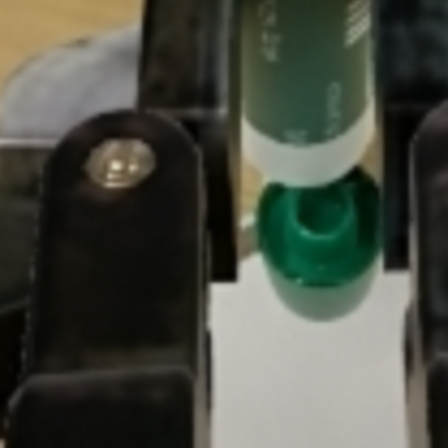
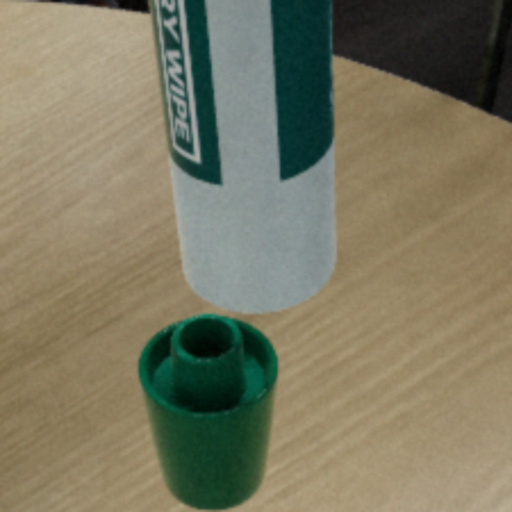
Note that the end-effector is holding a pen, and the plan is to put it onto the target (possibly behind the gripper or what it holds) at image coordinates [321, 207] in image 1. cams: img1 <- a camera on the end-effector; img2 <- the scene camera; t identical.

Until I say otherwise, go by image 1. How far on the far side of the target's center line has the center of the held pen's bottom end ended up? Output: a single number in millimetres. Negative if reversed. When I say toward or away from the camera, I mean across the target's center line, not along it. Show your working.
Image 1: bottom at (304, 120), target at (321, 207)
Image 2: bottom at (259, 263), target at (206, 337)
Let g be the gap along the axis, d the offset away from image 1's camera, and s the offset to the right in image 1
s ≈ -2.0 mm
In image 1 it looks 11.2 mm out along the axis: 0.32 g + 0.95 d + 0.01 s = 11.2
In image 2 it looks 8.4 mm out along the axis: 0.7 g - 0.42 d - 0.58 s = 8.4
Solving: g = 14.5 mm, d = 6.9 mm
So: 6.9
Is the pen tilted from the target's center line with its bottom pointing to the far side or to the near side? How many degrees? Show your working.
Bottom at (304, 120)
30 mm back along its center line: (302, 40)
If it were straight, that would be at (301, 25)
The difference has a component of 14.2 px to the near side
At about 7.86 px/mm, that's 14.2 / 7.86 = 1.8 mm
Its top leans asin(1.8 / 30) = 3° that way, so its bottom points to the far side
So: 3° to the far side
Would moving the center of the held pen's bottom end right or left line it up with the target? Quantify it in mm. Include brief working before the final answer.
Bottom at (304, 120), target at (321, 207)
Gap along the axis ≈ 14.4 mm
Pushed straight on, it lands at (305, 159)
Its miss has a component of 14.5 px left
Scale that way ≈ 7.23 px/mm
Offset = 14.5 / 7.23 = 2.0 mm
So: 2.0 mm right
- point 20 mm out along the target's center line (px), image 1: (320, 155)
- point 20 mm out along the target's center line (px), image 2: (199, 216)
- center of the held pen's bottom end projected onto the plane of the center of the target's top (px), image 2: (259, 347)
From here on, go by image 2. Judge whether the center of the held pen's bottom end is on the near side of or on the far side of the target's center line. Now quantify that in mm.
2.2 mm to the near side
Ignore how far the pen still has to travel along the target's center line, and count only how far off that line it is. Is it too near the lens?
Yes
